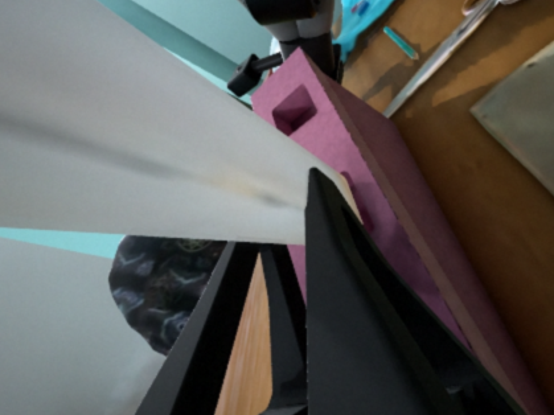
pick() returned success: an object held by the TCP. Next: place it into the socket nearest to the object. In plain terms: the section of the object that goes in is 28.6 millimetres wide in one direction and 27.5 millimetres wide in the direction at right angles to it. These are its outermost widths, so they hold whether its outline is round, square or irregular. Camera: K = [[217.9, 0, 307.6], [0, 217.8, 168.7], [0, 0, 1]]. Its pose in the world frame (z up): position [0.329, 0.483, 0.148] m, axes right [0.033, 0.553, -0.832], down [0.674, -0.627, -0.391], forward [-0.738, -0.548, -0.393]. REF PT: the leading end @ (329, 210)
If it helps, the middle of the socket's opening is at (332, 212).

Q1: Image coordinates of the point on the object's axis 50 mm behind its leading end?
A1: (256, 183)
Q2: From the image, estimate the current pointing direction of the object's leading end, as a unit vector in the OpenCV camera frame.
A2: [0.53, 0.32, 0.79]
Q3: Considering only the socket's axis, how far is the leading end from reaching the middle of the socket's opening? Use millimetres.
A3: 4 mm
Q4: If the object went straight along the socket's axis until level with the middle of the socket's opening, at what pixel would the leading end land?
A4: (332, 211)
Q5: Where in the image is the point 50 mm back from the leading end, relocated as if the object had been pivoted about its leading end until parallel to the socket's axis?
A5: (247, 186)
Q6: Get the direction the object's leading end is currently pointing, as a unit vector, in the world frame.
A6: [-0.35, -0.34, -0.87]
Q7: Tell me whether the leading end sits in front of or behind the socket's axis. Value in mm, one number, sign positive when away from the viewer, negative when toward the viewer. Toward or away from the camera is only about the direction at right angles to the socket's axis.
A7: 0
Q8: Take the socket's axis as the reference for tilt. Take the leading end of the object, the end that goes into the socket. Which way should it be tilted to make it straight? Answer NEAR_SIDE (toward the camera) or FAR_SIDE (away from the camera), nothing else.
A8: NEAR_SIDE
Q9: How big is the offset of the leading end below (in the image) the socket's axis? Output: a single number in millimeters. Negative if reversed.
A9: 0
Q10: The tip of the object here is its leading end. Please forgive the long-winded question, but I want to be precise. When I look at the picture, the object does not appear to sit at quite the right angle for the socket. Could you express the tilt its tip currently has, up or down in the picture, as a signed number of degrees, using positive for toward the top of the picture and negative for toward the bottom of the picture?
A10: -2°
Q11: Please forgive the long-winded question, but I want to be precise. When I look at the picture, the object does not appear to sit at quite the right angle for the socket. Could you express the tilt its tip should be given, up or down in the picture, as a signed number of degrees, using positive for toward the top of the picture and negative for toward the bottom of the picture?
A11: +2°
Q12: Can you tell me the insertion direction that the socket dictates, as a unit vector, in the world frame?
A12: [-0.34, -0.27, -0.90]
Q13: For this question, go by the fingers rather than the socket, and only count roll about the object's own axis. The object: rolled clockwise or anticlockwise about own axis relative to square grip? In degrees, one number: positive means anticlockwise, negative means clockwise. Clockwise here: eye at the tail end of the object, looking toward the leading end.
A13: -1
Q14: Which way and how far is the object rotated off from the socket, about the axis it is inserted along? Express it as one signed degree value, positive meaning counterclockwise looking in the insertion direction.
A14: -5°
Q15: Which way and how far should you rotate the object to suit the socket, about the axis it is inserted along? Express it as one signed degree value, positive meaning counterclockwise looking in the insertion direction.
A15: +5°
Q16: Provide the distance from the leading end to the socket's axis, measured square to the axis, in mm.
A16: 0 mm
